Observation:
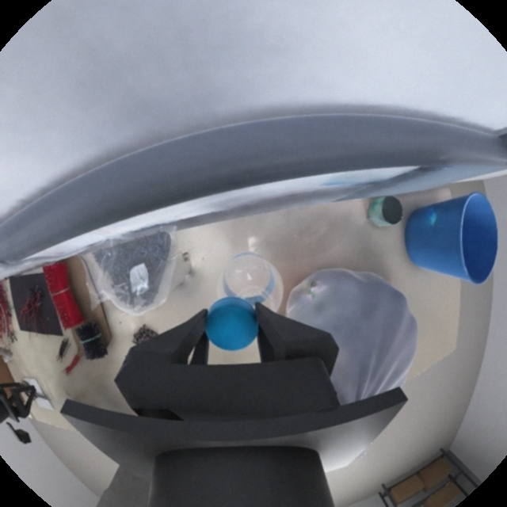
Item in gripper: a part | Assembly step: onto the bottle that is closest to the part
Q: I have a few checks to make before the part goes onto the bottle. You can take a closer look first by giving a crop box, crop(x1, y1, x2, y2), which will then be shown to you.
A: crop(170, 250, 300, 380)
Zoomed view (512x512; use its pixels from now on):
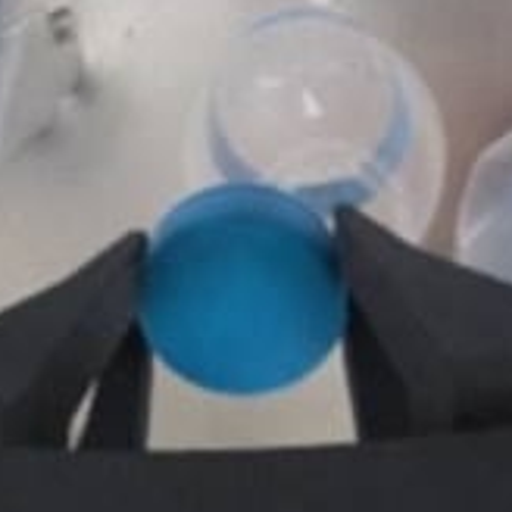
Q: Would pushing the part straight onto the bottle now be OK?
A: Not yet. Swing the part's back end 6° to the near side, pivoting on its leading end. Move the part 15.1 mm right and 3.3 mm to the near side. Then slide it straight on.
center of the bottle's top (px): (332,244)
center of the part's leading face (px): (243,272)
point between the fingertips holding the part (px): (242,249)
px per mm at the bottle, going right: 5.9
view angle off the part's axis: 26°
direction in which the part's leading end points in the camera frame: [-0.06, -0.16, 0.99]
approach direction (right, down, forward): [-0.06, -0.06, 1.00]
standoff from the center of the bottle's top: 3.7 mm
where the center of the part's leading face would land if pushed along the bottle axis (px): (244,265)
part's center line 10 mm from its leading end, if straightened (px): (241,294)
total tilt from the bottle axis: 6°
